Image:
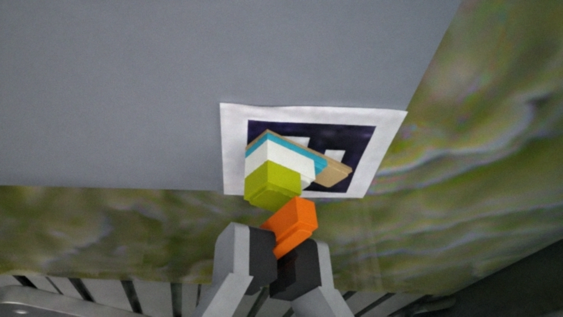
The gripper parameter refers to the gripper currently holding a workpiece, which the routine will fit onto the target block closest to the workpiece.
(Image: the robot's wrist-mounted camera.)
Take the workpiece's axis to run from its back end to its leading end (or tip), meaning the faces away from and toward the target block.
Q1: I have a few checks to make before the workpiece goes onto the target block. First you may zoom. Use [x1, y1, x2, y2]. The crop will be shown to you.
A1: [250, 170, 360, 280]
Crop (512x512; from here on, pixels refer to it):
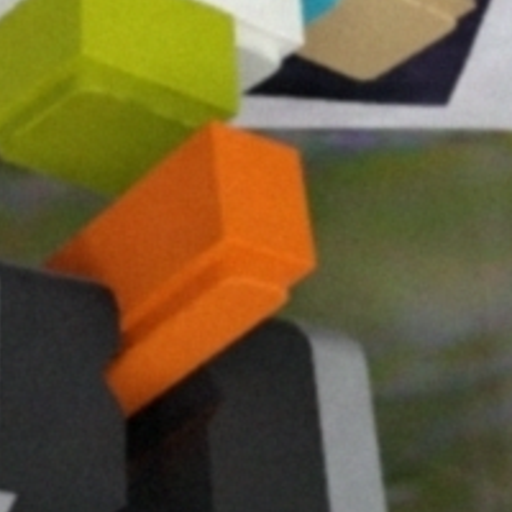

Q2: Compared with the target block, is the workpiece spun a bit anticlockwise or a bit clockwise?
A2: anticlockwise

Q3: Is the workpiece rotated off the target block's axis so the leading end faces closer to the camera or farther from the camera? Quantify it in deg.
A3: 5 deg farther

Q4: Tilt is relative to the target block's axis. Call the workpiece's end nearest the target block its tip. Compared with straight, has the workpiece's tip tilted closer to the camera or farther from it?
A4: Farther from the camera.

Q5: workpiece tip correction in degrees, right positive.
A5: 3

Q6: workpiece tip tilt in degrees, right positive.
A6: -3

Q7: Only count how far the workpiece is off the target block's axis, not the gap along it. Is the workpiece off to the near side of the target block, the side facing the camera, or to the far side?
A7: near

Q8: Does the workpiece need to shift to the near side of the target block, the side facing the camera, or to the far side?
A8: far

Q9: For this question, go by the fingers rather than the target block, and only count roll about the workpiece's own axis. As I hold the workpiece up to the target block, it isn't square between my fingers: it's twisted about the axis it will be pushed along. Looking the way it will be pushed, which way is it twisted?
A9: Clockwise

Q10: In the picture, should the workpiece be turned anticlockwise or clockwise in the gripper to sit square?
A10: anticlockwise

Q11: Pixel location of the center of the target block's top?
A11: [104, 146]

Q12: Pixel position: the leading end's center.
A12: [127, 240]

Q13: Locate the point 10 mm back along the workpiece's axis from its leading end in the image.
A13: [137, 360]

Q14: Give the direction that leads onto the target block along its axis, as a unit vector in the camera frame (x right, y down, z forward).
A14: [-0.02, -0.81, 0.59]

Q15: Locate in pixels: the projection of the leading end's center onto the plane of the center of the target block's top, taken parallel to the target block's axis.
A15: [125, 124]
